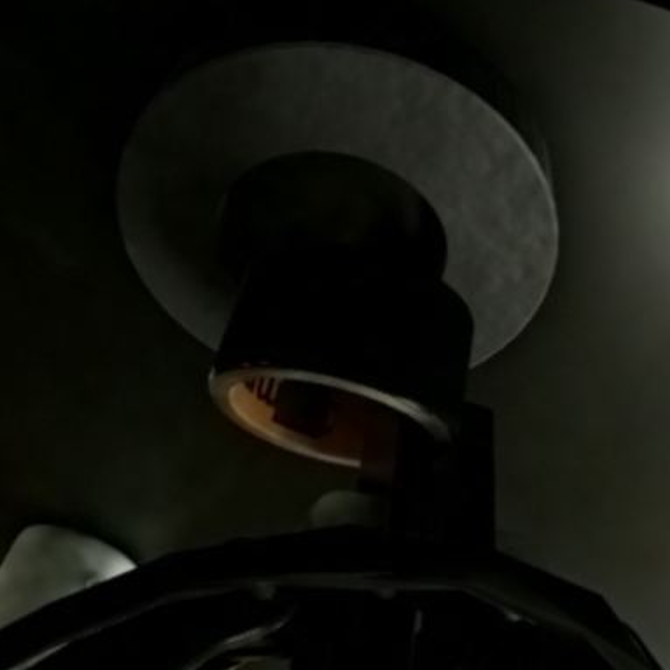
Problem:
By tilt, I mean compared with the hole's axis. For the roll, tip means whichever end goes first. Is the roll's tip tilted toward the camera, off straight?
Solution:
Yes.
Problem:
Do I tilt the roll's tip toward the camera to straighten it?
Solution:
No.
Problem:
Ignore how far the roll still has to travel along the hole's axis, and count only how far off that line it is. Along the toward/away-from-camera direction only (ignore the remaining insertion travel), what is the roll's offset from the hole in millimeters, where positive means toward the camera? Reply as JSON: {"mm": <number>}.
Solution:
{"mm": -6}
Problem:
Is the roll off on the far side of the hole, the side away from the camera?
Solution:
Yes
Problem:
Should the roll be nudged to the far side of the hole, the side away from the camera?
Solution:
No
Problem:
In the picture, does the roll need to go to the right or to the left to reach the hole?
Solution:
It needs to go to the left.
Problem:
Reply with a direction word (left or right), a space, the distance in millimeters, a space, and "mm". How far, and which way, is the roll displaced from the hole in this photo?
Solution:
right 8 mm
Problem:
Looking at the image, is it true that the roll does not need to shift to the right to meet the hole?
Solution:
Yes
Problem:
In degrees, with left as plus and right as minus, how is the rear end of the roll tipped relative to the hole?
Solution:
+4°
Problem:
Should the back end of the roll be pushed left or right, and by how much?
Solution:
Right, 4°
